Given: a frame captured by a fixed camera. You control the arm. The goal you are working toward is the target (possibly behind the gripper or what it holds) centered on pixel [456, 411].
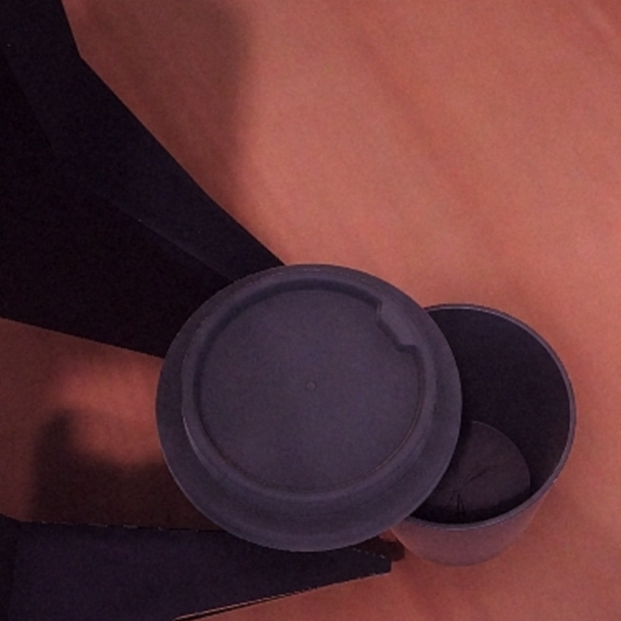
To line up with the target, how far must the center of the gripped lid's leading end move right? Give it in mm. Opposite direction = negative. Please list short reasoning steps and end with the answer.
Lower end at [312, 404], target at [456, 411]
Gap along the axis ≈ 5.1 mm
Pushed straight on, it lands at [316, 418]
Its miss has a component of 138.3 px left
Scale that way ≈ 7.95 px/mm
Offset = 138.3 / 7.95 = 17.4 mm
Answer: +17.4
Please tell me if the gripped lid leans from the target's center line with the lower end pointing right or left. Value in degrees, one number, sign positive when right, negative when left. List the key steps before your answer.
Lower end at [312, 404]
10 mm back along its center line: [310, 373]
If it were straight, that would be at [302, 374]
The difference has a component of 7.8 px right
At about 8.88 px/mm, that's 7.8 / 8.88 = 0.9 mm
Its back end leans asin(0.9 / 10) = 5° that way, so its lower end points left
Answer: -5
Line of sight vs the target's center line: 20°
